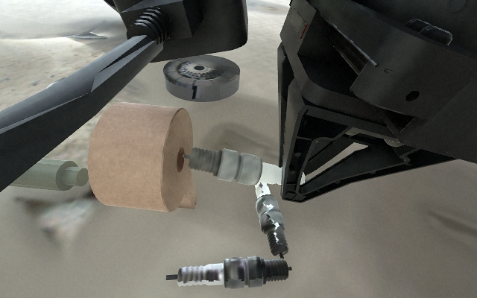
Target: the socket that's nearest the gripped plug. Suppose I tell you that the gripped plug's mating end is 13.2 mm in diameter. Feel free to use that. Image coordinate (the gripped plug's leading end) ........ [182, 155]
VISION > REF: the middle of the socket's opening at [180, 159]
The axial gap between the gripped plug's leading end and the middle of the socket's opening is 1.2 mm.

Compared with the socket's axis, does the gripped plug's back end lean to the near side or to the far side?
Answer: Far side

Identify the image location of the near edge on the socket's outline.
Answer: [177, 159]

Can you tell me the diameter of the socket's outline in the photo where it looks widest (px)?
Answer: 27

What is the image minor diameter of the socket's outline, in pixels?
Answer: 7

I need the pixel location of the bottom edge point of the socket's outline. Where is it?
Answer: [179, 173]

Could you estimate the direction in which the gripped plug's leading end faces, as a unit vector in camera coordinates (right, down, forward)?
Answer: [-0.96, -0.21, -0.18]

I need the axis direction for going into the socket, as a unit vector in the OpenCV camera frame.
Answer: [-0.99, -0.10, 0.02]

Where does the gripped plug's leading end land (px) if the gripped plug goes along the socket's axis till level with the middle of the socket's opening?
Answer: [180, 155]
